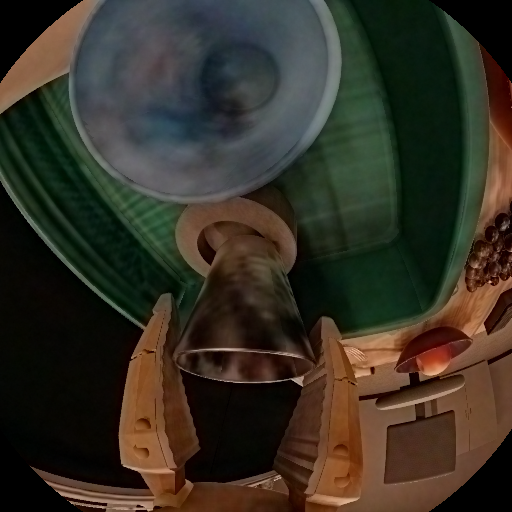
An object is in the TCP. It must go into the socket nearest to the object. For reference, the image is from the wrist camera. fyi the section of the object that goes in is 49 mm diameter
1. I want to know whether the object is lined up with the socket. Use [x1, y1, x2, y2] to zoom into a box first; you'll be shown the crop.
[150, 180, 370, 400]
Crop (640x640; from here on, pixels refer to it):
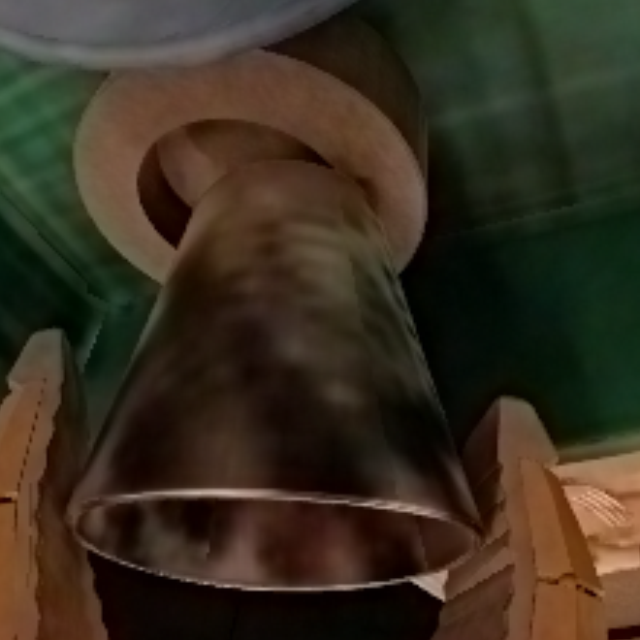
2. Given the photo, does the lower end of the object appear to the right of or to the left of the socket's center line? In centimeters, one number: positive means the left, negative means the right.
-1.17
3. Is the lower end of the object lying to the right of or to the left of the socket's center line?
Right
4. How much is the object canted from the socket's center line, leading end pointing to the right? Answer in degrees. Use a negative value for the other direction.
-7
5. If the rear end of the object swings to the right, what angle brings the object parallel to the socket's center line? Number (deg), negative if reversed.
-7
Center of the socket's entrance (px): (241, 208)
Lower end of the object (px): (287, 226)
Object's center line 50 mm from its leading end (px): (278, 419)
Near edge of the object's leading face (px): (308, 158)
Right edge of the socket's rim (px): (347, 237)
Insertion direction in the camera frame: [0.14, -0.71, 0.69]
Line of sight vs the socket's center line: 46 degrees
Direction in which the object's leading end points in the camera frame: [0.01, -0.72, 0.69]
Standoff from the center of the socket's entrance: 0.43 cm
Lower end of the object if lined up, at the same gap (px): (237, 220)
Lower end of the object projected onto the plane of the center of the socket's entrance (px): (290, 213)
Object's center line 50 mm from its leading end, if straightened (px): (243, 414)
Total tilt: 7 degrees
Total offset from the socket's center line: 1.20 cm
